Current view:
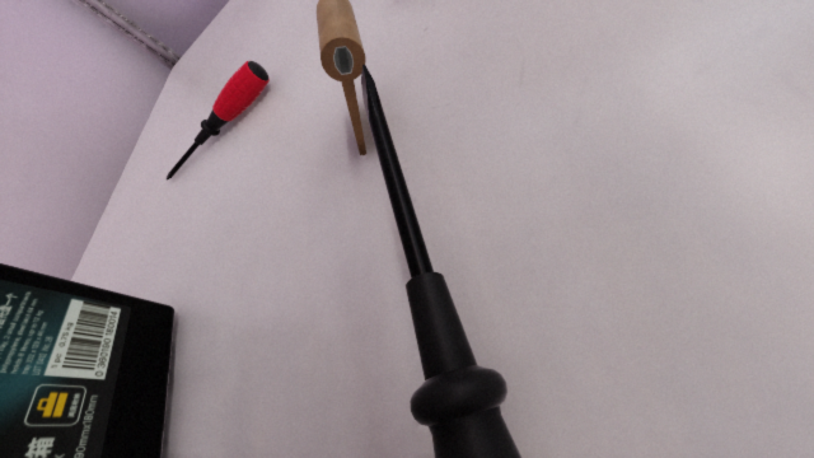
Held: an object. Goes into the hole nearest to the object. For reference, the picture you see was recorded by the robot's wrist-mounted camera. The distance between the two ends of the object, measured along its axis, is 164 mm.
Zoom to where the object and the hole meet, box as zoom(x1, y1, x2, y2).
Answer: zoom(310, 0, 490, 180)
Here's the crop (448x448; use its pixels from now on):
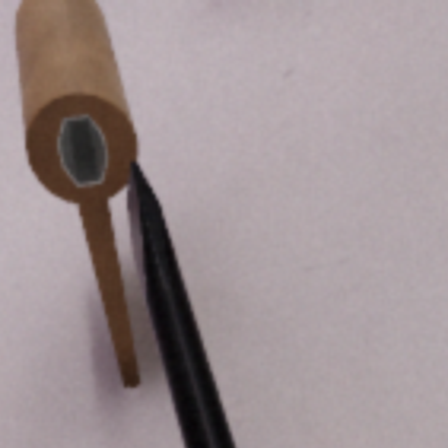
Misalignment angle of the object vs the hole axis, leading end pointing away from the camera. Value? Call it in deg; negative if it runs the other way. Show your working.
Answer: Leading end at (131, 180)
30 mm back along its center line: (184, 361)
If it were straight, that would be at (170, 336)
The difference has a component of 27.8 px away from the camera
At about 8.43 px/mm, that's 27.8 / 8.43 = 3.3 mm
Its back end leans asin(3.3 / 30) = 6° that way, so its leading end points towards the camera
Final answer: -6
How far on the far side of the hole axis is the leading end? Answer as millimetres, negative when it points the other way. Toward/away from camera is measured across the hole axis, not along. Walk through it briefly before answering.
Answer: Leading end at (131, 180), hole at (83, 152)
Gap along the axis ≈ 27.3 mm
Pushed straight in, it lands at (107, 81)
Its miss has a component of 65.1 px towards the camera
Scale that way ≈ 7.5 px/mm
Offset = 65.1 / 7.5 = 8.7 mm
Final answer: -8.7
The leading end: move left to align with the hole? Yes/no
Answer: yes
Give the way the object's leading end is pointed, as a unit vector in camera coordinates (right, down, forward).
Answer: [-0.24, -0.83, 0.50]
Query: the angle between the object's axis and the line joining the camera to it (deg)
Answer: 34
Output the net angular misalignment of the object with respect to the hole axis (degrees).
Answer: 7
